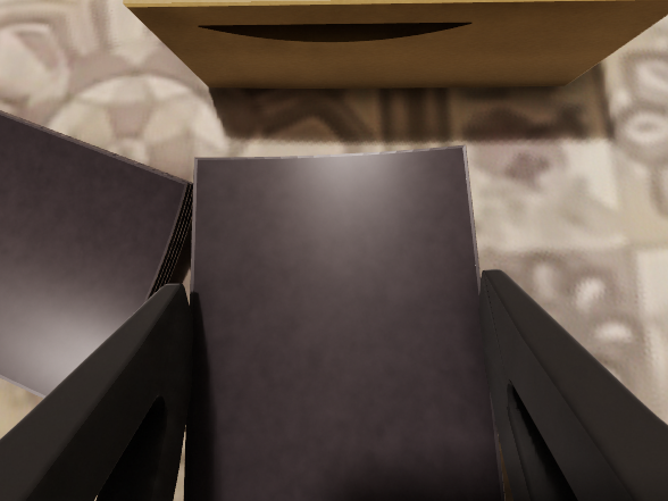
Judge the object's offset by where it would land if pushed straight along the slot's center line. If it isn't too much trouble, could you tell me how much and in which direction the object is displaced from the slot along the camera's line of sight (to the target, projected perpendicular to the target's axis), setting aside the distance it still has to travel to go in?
2 mm toward the camera
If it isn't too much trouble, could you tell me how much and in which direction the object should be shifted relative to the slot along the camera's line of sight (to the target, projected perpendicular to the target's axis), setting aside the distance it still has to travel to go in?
2 mm away from the camera
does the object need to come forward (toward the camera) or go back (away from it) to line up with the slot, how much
back, 2 mm
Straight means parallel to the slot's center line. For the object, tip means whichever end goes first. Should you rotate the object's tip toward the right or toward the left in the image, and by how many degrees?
Toward the right, 2.7°
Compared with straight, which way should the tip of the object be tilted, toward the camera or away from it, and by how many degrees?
Away from the camera, 1.7°
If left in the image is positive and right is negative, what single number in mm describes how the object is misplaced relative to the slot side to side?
+1 mm
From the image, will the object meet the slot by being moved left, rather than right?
No
